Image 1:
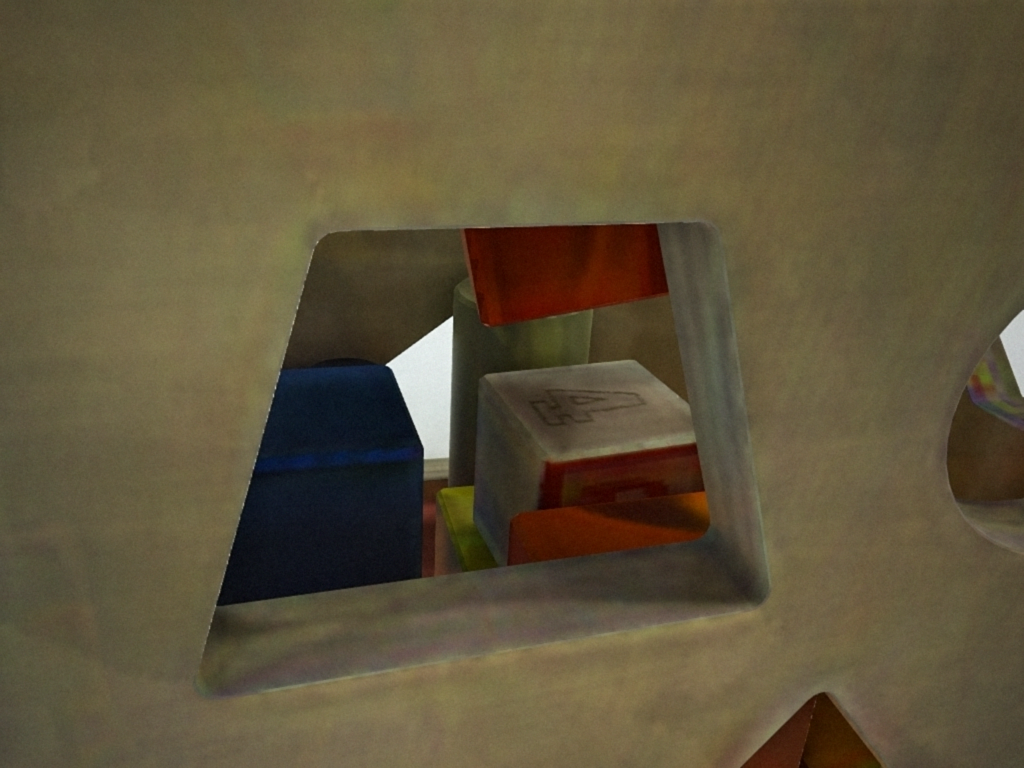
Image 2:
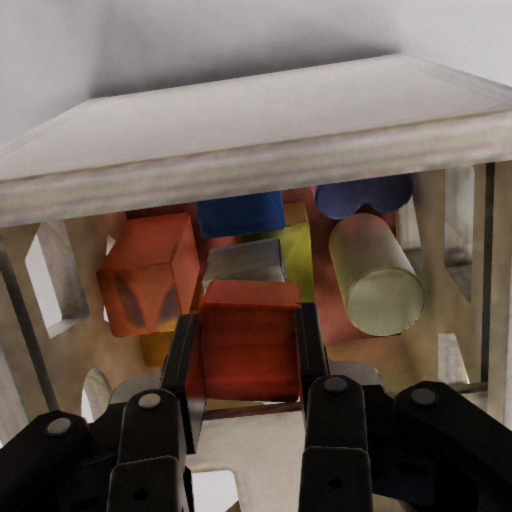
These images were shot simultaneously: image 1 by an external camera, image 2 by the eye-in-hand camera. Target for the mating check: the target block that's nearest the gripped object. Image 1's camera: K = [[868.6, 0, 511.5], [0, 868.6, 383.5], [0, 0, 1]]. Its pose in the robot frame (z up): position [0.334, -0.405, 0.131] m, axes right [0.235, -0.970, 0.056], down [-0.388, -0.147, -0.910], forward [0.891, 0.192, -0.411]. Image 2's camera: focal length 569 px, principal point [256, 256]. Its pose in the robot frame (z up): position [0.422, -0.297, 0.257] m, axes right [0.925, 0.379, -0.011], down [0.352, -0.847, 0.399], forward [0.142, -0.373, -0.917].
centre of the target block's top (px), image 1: [563, 405]
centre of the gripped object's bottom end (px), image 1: [570, 276]
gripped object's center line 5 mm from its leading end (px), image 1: [566, 243]
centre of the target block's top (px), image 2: [245, 295]
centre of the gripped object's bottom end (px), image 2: [253, 322]
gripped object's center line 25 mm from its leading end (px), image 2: [250, 350]
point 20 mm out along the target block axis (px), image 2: [244, 322]
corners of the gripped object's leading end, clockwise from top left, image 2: [209, 278], [299, 281], [295, 365], [208, 361]
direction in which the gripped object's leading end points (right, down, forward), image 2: [0.03, -0.20, 0.98]
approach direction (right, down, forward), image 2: [0.01, -0.40, 0.92]
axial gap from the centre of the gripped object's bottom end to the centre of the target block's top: 19.7 mm
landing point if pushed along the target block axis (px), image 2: [253, 295]
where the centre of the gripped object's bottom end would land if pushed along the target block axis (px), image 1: [559, 397]
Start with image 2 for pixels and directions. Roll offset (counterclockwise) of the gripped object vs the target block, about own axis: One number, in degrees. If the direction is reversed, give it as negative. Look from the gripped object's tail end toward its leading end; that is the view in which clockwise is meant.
-13
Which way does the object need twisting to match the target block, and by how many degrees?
Counterclockwise, 13°
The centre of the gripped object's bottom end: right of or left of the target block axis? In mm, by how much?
right, 2.9 mm
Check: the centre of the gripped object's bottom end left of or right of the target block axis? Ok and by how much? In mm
right, 2.9 mm
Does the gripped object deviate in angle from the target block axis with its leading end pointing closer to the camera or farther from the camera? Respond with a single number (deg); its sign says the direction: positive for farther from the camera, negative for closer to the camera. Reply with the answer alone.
12
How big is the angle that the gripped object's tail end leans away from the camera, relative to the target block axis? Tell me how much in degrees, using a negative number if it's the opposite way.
-12
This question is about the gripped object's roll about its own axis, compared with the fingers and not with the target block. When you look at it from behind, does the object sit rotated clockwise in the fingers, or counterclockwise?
clockwise
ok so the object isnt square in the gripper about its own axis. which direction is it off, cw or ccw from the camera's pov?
cw
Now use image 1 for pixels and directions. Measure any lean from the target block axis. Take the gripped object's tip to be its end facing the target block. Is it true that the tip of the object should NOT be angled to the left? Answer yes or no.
no
